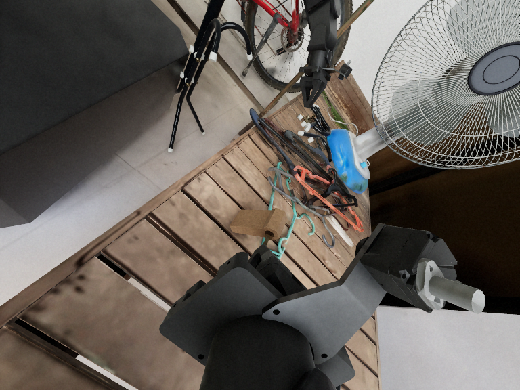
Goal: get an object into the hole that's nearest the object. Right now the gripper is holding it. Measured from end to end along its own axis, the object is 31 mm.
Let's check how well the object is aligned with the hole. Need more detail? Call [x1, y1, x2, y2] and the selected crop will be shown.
[220, 200, 320, 300]
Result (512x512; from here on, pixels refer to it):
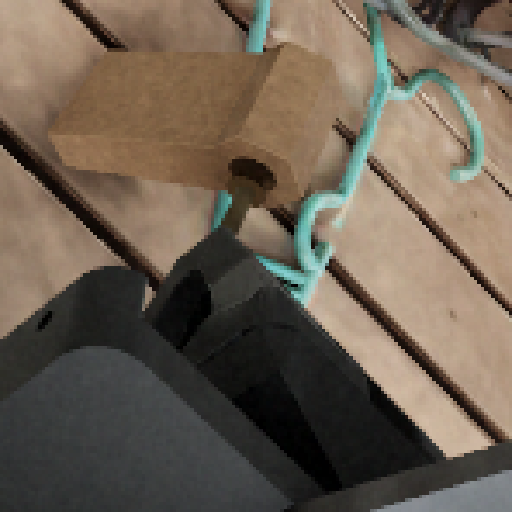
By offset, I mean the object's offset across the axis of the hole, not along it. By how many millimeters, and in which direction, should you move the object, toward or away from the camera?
3.1 mm toward the camera
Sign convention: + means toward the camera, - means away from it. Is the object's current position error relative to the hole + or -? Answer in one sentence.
The error is -.
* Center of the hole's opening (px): (252, 174)
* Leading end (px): (250, 183)
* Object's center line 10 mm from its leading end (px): (235, 214)
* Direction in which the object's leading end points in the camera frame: [0.38, -0.54, 0.75]
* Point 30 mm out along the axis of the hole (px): (203, 279)
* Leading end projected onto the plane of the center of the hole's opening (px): (250, 181)
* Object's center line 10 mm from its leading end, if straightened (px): (234, 215)
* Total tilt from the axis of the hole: 5 degrees
